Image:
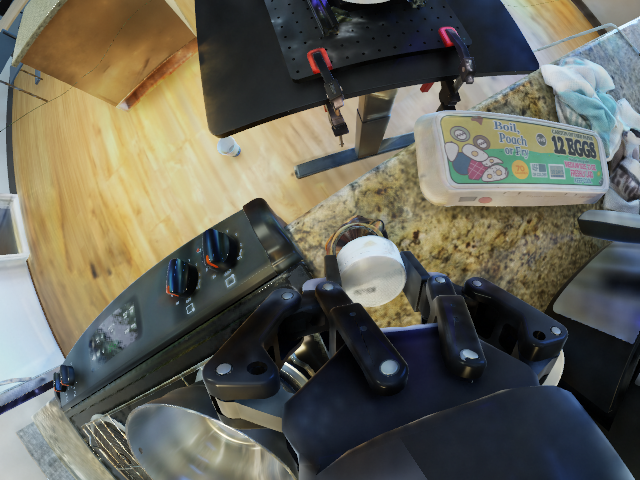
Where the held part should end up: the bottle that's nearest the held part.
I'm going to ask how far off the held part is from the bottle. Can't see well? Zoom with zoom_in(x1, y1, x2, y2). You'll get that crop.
zoom_in(290, 190, 420, 320)
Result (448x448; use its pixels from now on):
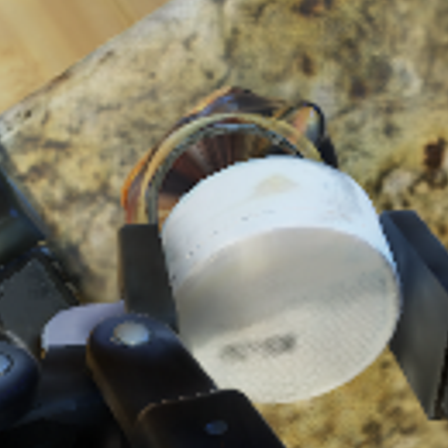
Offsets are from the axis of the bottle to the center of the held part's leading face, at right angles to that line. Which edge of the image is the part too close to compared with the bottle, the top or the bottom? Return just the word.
bottom
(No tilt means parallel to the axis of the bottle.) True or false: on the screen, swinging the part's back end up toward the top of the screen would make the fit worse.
False
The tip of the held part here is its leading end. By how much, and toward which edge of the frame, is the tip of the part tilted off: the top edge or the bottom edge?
30.1° toward the top edge
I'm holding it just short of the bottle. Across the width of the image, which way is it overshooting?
To the right.
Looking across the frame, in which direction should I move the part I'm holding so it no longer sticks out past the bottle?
To the left.
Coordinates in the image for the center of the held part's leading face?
(268, 253)
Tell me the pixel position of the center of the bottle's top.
(236, 214)
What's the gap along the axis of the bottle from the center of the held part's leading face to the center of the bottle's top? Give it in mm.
Can't tell exactly when looking along the axis: about 4 to 23 mm. A side view would settle it.
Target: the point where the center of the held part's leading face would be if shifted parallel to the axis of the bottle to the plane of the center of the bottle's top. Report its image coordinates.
(264, 245)
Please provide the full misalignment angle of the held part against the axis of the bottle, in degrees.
31.0°
